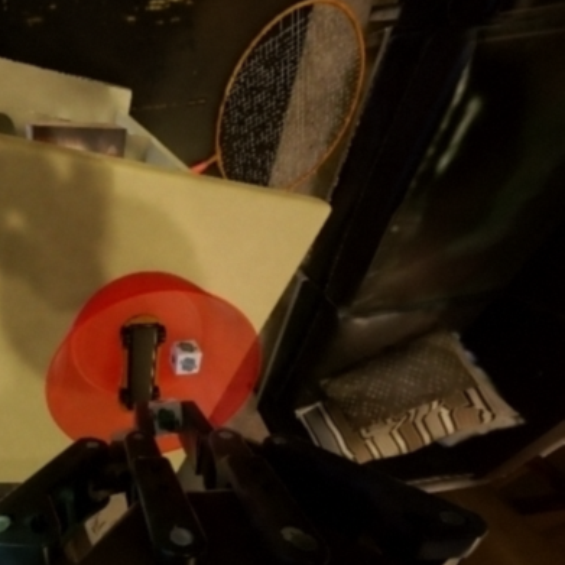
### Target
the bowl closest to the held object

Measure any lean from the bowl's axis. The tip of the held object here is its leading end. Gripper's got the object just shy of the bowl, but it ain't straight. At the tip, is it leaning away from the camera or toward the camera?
Away
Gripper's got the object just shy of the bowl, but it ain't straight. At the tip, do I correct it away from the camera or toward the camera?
Toward
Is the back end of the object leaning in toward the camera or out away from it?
toward
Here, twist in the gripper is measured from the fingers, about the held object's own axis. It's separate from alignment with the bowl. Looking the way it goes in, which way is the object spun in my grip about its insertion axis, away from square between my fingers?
Counterclockwise
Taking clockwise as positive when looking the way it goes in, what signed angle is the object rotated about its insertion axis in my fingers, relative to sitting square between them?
-9°
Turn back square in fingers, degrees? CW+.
+9°
